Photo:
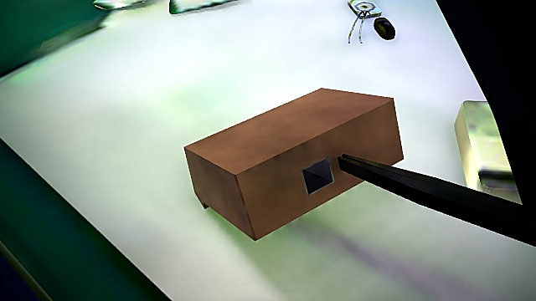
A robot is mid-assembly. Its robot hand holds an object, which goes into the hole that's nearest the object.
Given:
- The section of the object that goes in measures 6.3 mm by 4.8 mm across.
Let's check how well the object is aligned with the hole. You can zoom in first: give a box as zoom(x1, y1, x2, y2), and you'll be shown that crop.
zoom(270, 100, 430, 260)
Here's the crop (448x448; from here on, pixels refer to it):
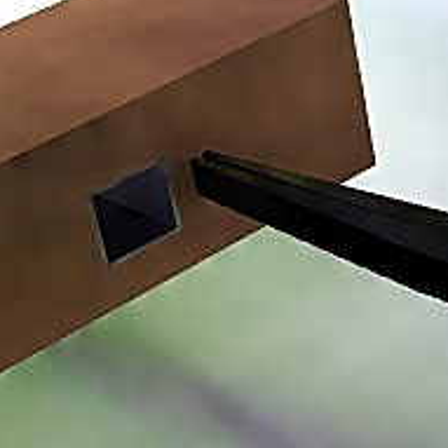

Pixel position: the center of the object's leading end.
x=201, y=172

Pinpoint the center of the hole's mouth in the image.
x=135, y=212

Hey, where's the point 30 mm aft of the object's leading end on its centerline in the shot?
x=387, y=235

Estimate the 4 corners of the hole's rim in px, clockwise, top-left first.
x=91, y=197, x=161, y=161, x=177, y=227, x=108, y=264

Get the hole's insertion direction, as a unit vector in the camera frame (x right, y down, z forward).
[-0.49, -0.19, 0.85]

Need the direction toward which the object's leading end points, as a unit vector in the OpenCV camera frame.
[-0.50, -0.20, 0.84]

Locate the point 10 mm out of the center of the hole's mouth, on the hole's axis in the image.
x=186, y=233

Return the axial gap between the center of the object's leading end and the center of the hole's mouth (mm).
2 mm

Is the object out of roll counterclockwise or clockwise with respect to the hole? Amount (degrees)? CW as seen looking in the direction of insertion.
0°

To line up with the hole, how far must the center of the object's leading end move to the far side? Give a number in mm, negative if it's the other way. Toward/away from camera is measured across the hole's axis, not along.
-6

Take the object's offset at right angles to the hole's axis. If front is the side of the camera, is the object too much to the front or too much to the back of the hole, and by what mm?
Too much to the back, 6 mm.

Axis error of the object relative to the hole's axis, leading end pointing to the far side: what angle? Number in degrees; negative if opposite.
-1
